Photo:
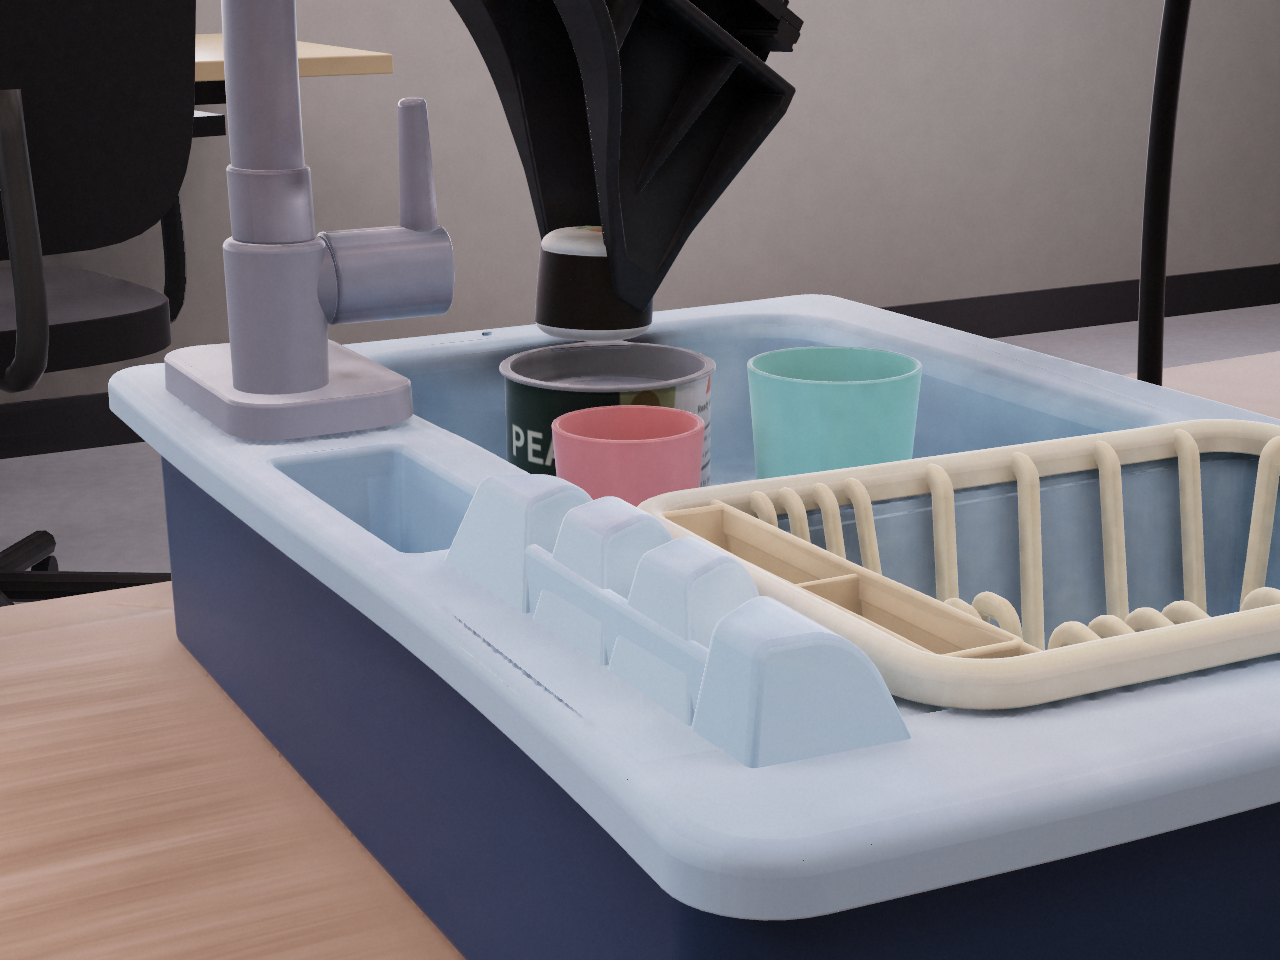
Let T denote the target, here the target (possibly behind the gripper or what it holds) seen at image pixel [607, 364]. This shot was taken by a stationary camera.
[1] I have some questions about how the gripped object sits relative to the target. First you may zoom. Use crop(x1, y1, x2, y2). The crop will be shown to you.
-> crop(410, 60, 790, 440)
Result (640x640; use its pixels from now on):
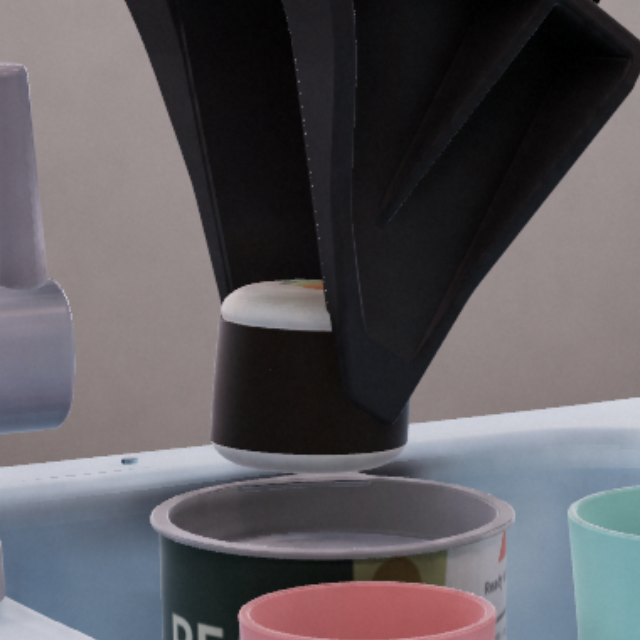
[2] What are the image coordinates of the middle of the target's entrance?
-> x=333, y=513
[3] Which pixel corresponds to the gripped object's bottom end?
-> x=307, y=466
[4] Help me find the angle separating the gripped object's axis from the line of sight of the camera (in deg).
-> 81 deg
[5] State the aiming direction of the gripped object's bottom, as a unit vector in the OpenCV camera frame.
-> [-0.05, 0.97, 0.22]
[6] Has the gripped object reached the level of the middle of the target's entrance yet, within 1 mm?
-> no
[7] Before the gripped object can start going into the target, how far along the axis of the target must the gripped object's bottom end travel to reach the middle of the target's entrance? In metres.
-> 0.0090 m
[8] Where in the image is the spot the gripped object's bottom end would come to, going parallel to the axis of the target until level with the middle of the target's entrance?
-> x=307, y=514
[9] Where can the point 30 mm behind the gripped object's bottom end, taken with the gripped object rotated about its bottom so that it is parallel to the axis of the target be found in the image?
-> x=304, y=302
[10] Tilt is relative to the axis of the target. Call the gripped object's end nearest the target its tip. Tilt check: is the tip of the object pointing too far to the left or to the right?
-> left
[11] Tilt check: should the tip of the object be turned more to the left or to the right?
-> right
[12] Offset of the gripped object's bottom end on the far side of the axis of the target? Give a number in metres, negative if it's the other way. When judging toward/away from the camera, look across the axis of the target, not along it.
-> -0.0013
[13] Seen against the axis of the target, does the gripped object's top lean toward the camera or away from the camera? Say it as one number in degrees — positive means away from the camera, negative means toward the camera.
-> 3
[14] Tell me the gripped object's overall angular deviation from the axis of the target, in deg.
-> 4 deg
